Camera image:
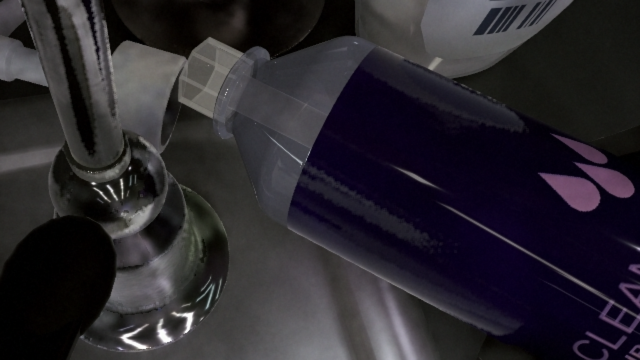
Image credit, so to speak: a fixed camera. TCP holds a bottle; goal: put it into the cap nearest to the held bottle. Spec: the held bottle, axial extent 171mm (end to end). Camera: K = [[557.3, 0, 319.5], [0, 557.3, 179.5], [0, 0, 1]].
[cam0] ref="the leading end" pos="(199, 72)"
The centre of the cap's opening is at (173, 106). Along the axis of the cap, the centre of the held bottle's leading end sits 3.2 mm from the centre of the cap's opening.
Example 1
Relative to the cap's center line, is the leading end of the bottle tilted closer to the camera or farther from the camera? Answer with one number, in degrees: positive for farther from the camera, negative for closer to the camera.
17.1
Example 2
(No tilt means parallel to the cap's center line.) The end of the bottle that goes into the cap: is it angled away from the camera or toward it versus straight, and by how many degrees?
Away from the camera, 17.1°
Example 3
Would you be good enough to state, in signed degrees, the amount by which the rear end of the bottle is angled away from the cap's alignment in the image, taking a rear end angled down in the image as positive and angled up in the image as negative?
+9.7°
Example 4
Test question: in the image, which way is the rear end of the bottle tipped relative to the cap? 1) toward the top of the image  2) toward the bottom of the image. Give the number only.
2
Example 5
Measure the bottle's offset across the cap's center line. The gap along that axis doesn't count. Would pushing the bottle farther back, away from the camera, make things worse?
Yes
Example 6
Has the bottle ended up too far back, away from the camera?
Yes
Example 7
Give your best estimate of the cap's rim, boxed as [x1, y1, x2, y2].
[160, 66, 186, 146]
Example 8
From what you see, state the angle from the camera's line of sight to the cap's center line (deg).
81.1
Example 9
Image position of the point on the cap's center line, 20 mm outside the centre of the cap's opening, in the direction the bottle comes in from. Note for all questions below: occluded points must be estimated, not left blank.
(253, 130)
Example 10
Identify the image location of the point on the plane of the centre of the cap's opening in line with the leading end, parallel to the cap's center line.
(186, 68)
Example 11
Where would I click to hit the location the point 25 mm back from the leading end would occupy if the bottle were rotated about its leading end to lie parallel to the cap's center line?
(296, 101)
